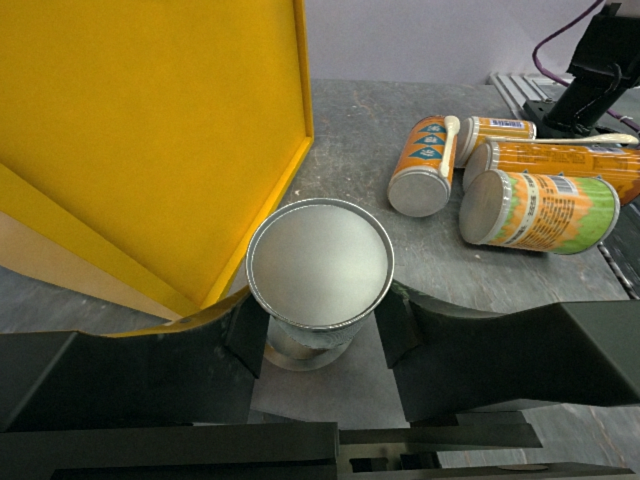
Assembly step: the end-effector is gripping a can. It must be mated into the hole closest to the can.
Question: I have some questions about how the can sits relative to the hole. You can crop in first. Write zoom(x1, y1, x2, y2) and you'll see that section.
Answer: zoom(180, 150, 410, 380)
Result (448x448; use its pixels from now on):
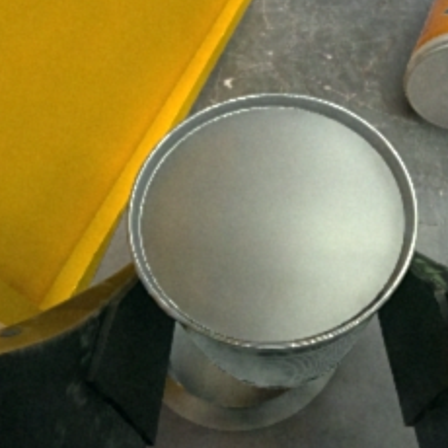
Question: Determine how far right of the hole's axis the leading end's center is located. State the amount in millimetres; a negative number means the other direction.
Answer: 14.3
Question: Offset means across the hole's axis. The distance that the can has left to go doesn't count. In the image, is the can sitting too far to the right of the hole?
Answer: Yes
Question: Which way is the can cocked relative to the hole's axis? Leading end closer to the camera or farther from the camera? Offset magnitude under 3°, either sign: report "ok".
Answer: Farther
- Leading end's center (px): (275, 287)
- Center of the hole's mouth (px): (241, 306)
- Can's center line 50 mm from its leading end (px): (272, 225)
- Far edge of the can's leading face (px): (259, 209)
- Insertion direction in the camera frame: [0.04, 0.61, 0.79]
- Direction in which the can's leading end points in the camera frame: [0.02, 0.55, 0.83]
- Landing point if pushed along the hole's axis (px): (277, 305)
